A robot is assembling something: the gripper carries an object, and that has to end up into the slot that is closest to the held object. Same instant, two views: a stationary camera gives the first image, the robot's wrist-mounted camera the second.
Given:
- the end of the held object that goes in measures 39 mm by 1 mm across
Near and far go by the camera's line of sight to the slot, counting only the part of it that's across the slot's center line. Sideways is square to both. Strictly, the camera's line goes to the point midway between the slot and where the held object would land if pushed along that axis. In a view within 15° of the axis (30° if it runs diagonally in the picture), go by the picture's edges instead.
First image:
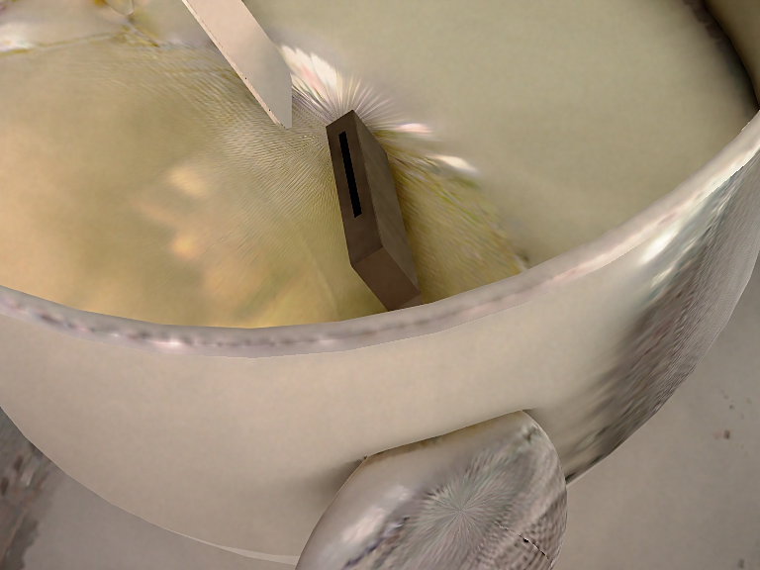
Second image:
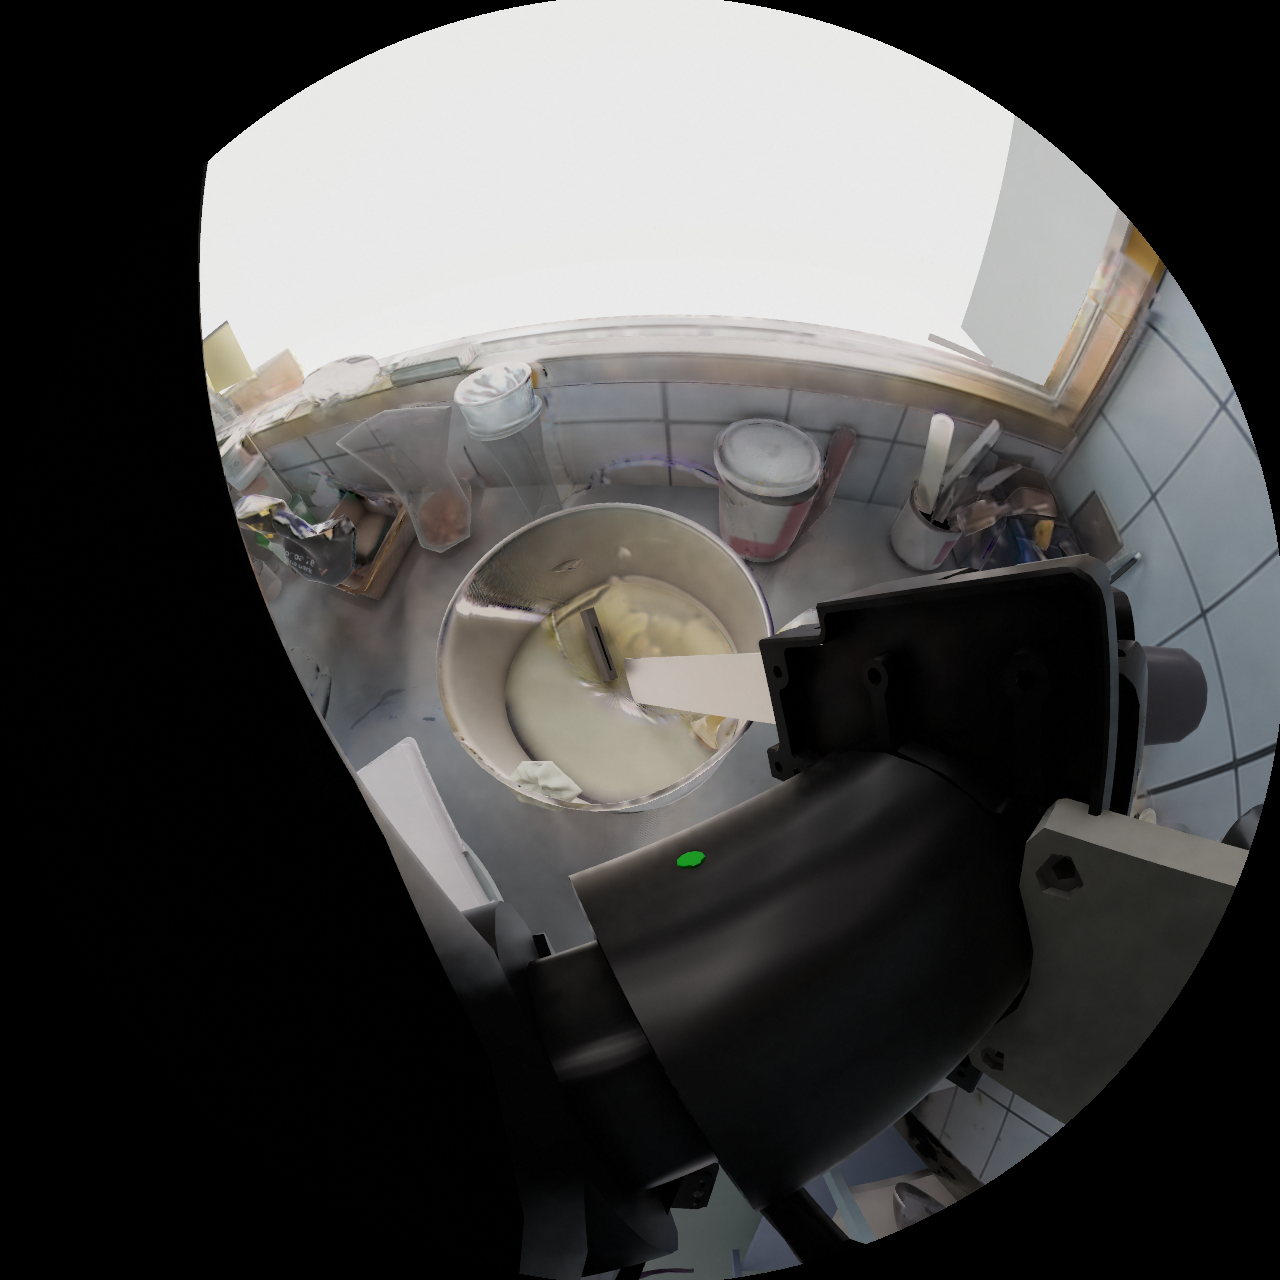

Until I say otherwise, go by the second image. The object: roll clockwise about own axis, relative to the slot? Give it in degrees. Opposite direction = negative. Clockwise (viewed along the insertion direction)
3
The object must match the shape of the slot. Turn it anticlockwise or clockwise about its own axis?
anticlockwise
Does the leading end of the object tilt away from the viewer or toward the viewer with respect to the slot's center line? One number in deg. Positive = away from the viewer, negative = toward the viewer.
1
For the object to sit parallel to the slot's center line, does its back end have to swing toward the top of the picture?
yes
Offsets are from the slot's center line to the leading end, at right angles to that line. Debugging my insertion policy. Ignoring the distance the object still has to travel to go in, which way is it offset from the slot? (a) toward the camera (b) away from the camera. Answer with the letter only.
b
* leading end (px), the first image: [290, 104]
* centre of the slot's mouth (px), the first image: [349, 172]
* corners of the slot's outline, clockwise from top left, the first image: [338, 134], [345, 130], [361, 213], [354, 217]
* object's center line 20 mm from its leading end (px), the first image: [244, 42]
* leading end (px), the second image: [628, 680]
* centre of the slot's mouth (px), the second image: [603, 648]
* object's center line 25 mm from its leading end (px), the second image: [641, 681]
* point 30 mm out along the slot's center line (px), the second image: [617, 645]
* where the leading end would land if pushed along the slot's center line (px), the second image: [624, 680]
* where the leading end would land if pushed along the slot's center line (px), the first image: [309, 127]
